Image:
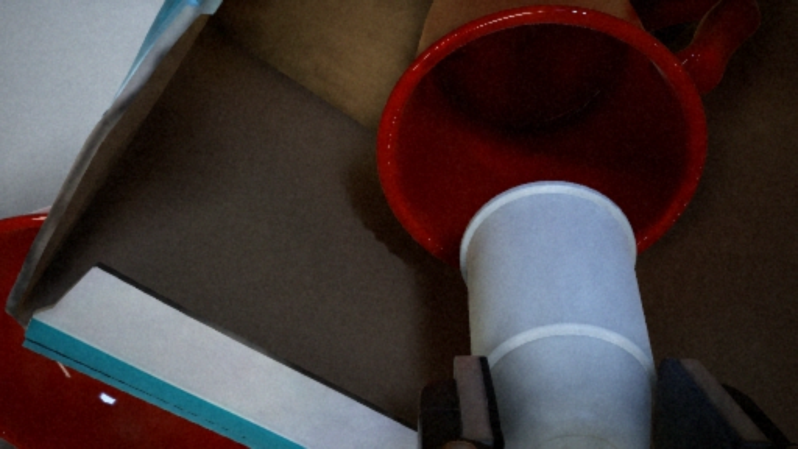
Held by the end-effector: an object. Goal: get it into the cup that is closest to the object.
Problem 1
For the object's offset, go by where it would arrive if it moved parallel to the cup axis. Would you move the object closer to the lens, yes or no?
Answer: Yes
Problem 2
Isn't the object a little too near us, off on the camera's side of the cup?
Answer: No
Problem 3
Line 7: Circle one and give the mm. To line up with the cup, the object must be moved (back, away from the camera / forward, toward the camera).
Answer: Forward, toward the camera, 13 mm
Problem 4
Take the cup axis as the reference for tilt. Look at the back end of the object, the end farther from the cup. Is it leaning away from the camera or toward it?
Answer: Toward it
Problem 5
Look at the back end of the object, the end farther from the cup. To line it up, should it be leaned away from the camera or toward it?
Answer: Away
